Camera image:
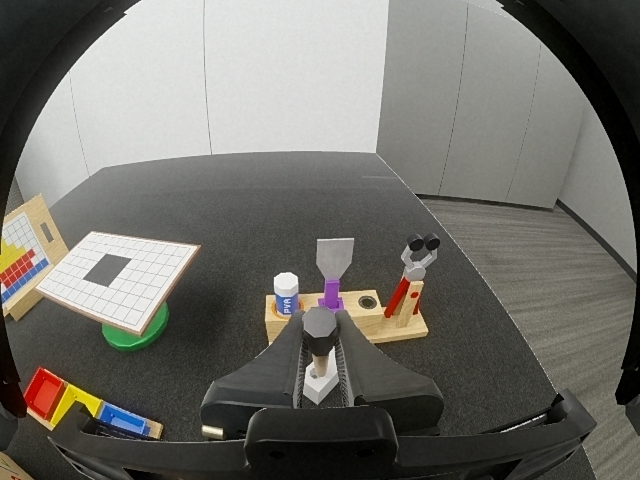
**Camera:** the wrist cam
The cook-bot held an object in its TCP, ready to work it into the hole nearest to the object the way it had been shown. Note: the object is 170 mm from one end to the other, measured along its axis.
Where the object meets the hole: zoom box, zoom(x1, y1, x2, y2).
zoom(270, 320, 370, 420)
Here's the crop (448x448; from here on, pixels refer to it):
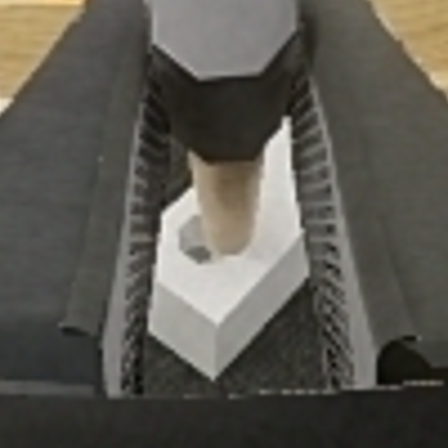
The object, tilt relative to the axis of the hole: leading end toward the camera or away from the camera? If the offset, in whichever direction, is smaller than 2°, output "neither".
away
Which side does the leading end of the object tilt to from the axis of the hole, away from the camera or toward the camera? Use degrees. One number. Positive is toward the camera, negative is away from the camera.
-21.4
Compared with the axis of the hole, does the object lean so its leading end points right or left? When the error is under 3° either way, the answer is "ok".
ok
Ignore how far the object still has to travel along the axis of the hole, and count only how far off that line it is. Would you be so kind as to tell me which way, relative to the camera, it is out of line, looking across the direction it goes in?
Toward the camera
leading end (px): (228, 233)
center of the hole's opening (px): (206, 238)
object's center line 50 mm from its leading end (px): (228, 201)
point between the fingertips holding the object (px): (222, 9)
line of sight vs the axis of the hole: 27.7°
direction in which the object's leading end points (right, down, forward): [0.01, 0.56, 0.83]
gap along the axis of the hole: 8 mm
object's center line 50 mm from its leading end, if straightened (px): (239, 107)
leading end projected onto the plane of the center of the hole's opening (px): (227, 249)
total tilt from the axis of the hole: 21.5°
